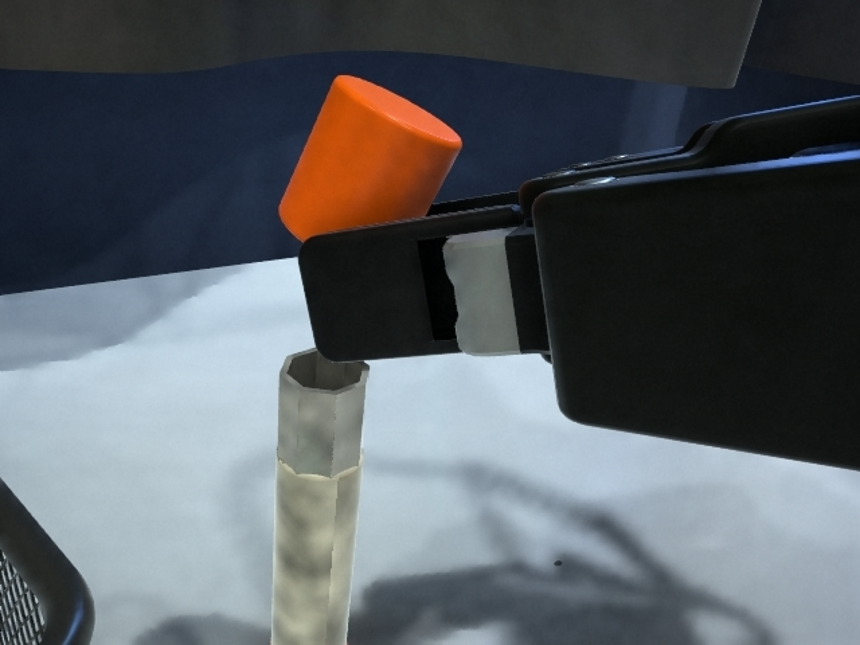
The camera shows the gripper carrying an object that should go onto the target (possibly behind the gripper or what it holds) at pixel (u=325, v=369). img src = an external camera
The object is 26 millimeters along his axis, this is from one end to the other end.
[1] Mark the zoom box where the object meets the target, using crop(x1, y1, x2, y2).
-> crop(150, 50, 610, 510)
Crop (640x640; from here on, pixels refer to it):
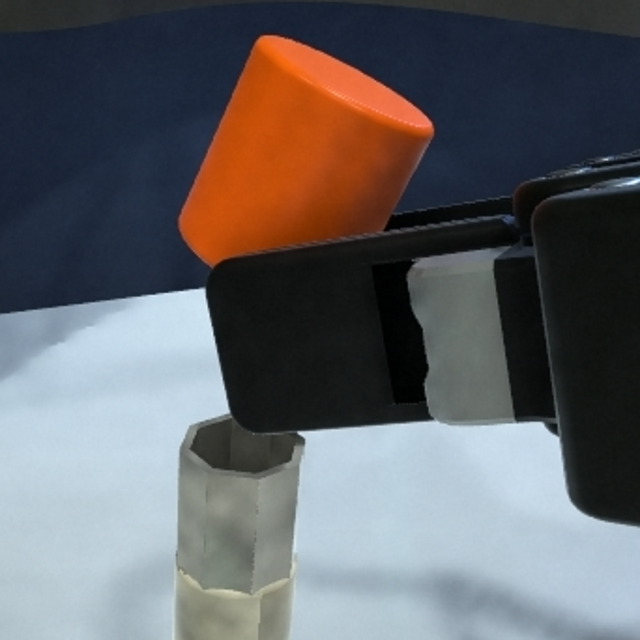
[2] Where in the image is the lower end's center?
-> (262, 261)
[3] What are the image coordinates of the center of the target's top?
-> (244, 443)
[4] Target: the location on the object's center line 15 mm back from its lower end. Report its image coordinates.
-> (310, 162)
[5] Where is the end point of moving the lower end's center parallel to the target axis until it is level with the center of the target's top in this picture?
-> (252, 456)
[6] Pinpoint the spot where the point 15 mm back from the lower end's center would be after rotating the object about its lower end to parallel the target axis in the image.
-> (268, 151)
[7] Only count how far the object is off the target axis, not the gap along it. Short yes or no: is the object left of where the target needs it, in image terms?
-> No
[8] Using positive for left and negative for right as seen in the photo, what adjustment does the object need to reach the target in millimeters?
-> +1.3 mm
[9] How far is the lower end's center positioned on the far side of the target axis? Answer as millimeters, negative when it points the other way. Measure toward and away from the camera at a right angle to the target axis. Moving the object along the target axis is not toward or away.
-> -3.4
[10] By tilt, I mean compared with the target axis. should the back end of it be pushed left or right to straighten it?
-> left
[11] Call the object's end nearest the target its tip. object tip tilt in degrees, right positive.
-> -21.1
